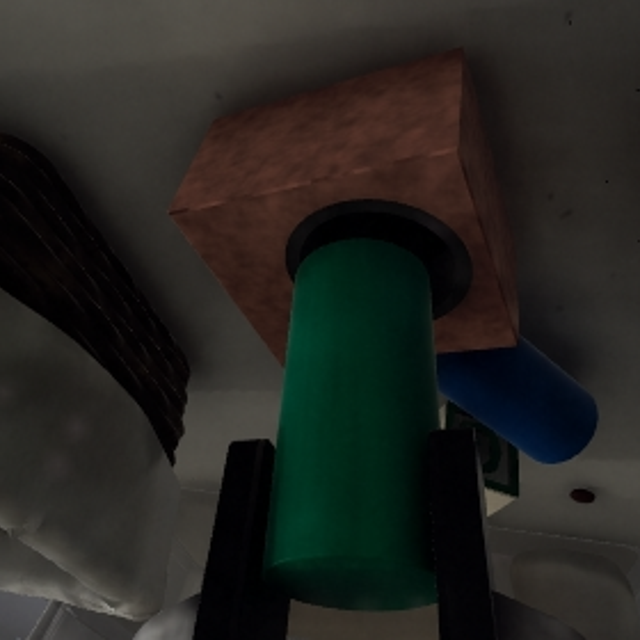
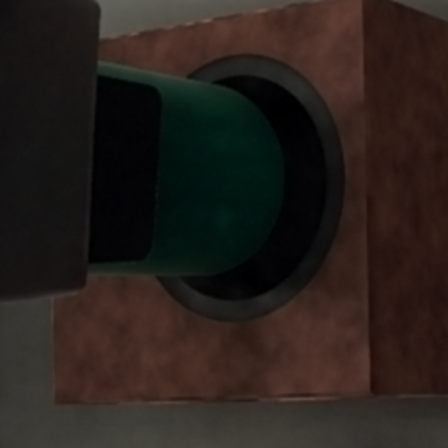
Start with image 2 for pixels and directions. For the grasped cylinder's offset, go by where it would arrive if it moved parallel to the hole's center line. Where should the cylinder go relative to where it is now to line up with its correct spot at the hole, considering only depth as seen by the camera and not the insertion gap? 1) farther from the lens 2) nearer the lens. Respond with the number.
2

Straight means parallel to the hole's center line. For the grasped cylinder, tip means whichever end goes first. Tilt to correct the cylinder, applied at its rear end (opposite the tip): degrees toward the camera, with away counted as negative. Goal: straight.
-6°

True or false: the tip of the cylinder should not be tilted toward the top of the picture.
True
